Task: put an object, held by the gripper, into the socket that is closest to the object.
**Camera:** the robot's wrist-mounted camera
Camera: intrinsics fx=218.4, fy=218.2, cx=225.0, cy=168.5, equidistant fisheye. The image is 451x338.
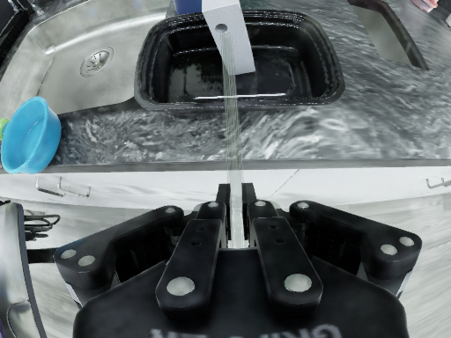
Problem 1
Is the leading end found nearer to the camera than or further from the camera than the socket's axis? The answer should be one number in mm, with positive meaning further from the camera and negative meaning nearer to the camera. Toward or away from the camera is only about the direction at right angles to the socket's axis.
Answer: -1.9
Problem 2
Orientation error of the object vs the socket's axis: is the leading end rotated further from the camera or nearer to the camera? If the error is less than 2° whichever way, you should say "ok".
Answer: ok
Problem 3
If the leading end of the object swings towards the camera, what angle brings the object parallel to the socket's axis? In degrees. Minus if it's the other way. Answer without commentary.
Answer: 1.2
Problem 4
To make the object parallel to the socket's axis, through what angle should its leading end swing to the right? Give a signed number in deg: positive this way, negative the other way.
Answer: -0.7
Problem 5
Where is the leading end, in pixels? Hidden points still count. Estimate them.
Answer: (226, 34)
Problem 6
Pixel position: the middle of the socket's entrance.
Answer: (221, 28)
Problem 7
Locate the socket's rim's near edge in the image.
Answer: (220, 23)
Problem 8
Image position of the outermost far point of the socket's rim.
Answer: (221, 33)
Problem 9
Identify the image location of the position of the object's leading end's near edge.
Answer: (225, 30)
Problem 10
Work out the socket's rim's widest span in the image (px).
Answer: 13
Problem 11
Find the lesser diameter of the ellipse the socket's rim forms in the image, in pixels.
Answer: 9
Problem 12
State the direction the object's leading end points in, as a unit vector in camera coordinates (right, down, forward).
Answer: [-0.04, -0.96, 0.28]
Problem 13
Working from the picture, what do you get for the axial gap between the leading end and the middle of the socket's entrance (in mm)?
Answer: 13.5
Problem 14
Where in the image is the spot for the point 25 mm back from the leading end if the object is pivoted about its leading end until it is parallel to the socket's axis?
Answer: (227, 52)
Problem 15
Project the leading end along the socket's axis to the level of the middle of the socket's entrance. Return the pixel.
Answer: (225, 26)
